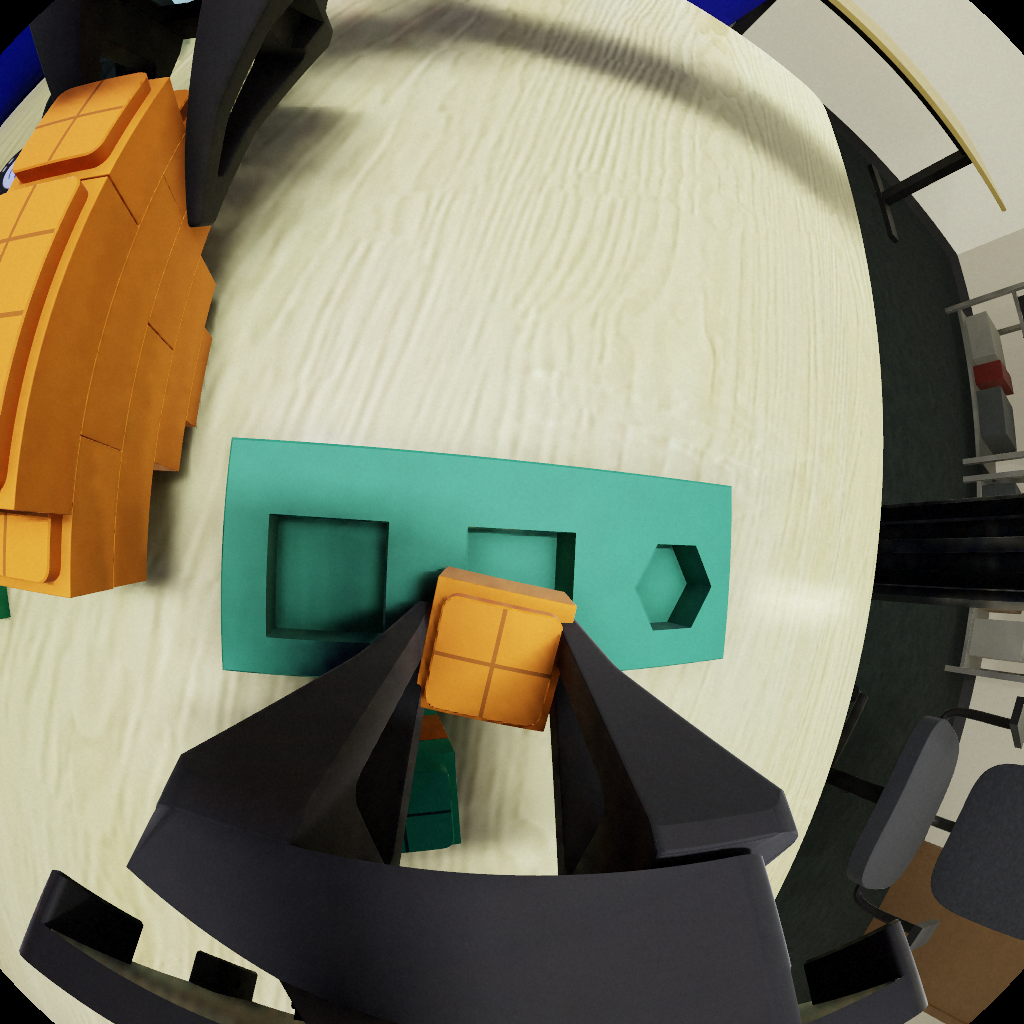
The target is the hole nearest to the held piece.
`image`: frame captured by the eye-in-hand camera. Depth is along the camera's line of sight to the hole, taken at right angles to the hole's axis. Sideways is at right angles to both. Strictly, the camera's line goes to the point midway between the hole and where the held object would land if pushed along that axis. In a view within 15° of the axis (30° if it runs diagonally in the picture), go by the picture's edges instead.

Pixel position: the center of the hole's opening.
x=521, y=587
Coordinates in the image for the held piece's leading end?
x=493, y=637
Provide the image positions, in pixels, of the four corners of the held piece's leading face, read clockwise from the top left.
x=447, y=565, x=565, y=592, x=537, y=702, x=423, y=678
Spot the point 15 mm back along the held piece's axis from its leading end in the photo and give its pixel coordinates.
x=492, y=653
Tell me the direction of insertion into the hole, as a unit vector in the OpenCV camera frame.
[-0.30, 0.05, 0.95]
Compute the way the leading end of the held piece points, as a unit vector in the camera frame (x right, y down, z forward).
[-0.03, 0.00, 1.00]
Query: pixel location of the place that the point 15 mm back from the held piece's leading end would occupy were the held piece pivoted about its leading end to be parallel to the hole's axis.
x=509, y=649
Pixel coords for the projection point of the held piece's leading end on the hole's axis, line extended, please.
x=530, y=590
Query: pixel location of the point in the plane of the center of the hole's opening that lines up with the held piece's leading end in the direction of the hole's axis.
x=486, y=631
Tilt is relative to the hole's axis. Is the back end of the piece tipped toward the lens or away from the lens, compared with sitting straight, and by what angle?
Toward the lens, 12°
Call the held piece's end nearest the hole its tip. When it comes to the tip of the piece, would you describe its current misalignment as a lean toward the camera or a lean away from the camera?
Away
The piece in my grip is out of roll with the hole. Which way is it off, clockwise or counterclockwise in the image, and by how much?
Clockwise, by 10°.
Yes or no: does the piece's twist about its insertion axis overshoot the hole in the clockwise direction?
Yes
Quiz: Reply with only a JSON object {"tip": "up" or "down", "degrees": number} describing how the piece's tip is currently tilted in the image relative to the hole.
{"tip": "up", "degrees": 10}
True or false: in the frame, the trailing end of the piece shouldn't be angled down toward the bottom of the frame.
True
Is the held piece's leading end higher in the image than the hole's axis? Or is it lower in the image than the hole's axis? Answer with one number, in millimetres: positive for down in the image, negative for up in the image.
15.7
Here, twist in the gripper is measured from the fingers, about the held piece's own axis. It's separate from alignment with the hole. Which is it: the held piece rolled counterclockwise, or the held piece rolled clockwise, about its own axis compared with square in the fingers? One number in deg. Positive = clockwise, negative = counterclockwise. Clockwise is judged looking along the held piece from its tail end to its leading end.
10
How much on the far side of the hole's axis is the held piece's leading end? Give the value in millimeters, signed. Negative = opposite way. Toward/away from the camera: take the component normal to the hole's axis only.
-3.3
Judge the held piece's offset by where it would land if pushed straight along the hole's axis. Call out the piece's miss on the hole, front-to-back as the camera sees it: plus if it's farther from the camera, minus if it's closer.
-3.3 mm
